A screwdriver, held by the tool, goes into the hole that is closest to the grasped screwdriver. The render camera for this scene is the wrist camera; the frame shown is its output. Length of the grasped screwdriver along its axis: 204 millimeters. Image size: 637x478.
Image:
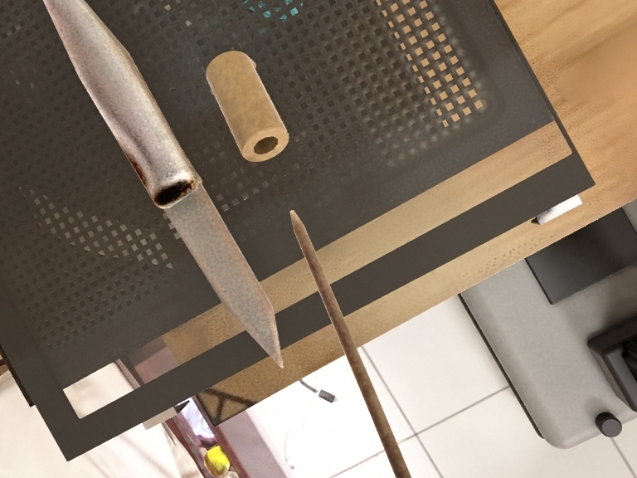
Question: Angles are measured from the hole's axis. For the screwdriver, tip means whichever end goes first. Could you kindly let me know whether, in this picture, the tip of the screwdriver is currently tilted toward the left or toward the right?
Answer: The tip is tilted toward the right.

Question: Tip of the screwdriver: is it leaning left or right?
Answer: Right.

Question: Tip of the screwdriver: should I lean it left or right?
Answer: Left.

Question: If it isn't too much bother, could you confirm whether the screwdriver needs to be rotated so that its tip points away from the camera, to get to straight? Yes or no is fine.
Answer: No

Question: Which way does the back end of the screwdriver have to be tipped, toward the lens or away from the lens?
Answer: Away from the lens

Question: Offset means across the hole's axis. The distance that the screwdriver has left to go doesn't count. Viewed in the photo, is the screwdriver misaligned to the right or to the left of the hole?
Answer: Left

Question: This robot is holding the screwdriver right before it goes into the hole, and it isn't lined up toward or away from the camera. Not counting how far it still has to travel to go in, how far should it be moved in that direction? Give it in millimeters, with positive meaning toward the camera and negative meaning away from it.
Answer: +7.6 mm
